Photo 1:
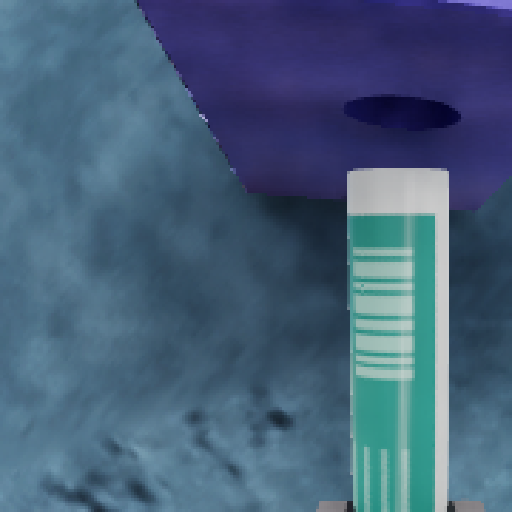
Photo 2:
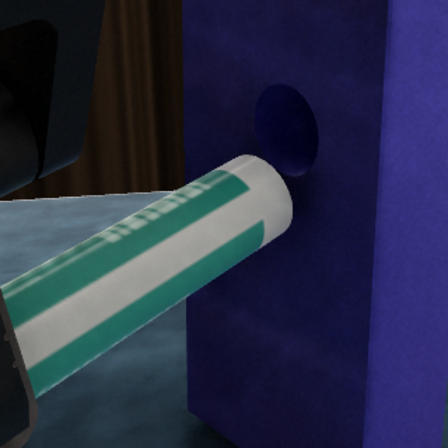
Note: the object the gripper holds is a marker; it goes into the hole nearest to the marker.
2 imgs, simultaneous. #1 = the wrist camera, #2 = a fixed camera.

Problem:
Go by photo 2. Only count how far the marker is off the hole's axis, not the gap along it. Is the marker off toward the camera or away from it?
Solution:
away

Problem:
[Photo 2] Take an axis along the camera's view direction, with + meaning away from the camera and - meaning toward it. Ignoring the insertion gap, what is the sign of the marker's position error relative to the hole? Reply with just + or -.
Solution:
+

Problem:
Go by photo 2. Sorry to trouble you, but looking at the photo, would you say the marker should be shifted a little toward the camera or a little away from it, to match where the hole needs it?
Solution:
toward

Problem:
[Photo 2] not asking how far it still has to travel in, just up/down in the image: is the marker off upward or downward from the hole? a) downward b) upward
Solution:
a

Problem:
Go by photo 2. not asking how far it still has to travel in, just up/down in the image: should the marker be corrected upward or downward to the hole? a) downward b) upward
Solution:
b

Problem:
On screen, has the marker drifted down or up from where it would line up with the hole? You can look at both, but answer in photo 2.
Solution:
Down

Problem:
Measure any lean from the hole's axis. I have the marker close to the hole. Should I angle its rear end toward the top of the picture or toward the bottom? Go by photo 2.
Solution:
Top

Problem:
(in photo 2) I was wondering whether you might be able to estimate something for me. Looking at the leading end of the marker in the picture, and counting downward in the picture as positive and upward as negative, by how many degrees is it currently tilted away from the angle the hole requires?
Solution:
-10°

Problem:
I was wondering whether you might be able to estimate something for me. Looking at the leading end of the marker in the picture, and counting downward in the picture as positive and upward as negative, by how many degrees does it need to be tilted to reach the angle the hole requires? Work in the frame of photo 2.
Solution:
+10°
